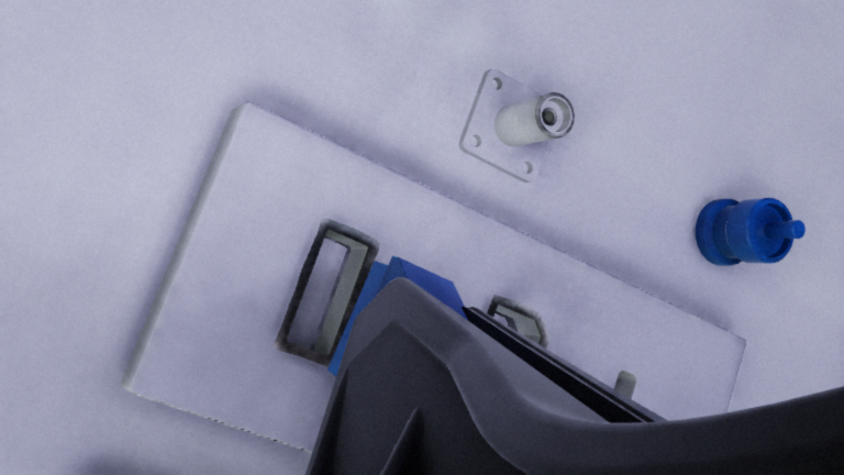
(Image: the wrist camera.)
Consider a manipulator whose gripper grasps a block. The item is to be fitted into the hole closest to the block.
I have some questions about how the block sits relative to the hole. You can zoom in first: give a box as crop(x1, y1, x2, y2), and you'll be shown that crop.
crop(180, 130, 520, 470)
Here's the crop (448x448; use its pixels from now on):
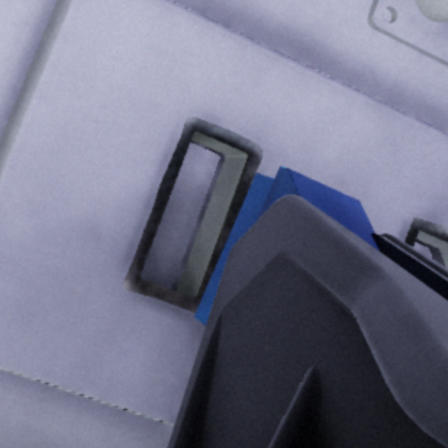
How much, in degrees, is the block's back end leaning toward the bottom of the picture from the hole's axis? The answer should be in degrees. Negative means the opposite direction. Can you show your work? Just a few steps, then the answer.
Leading end at (249, 254)
10 mm back along its center line: (279, 269)
If it were straight, that would be at (285, 259)
The difference has a component of 11.3 px toward the bottom of the picture
At about 9.13 px/mm, that's 11.3 / 9.13 = 1.2 mm
Its back end leans asin(1.2 / 10) = 7° that way, so its leading end points toward the top of the picture
So: 7
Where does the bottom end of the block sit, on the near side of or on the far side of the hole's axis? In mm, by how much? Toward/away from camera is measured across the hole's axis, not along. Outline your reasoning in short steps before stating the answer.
Leading end at (249, 254), hole at (196, 214)
Gap along the axis ≈ 15.6 mm
Pushed straight in, it lands at (201, 248)
Its miss has a component of 8.7 px to the far side
Scale that way ≈ 7.33 px/mm
Offset = 8.7 / 7.33 = 1.2 mm
So: 1.2 mm to the far side
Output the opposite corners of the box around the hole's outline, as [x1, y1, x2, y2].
[138, 128, 251, 300]
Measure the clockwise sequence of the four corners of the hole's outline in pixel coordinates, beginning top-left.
(194, 128), (251, 153), (198, 300), (138, 278)
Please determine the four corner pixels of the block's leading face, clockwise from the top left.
(256, 172), (304, 193), (242, 336), (193, 317)
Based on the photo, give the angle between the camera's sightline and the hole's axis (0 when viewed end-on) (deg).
21
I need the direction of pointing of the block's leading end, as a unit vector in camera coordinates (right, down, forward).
[-0.38, -0.09, 0.92]
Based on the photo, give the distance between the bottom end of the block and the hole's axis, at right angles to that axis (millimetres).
4.4
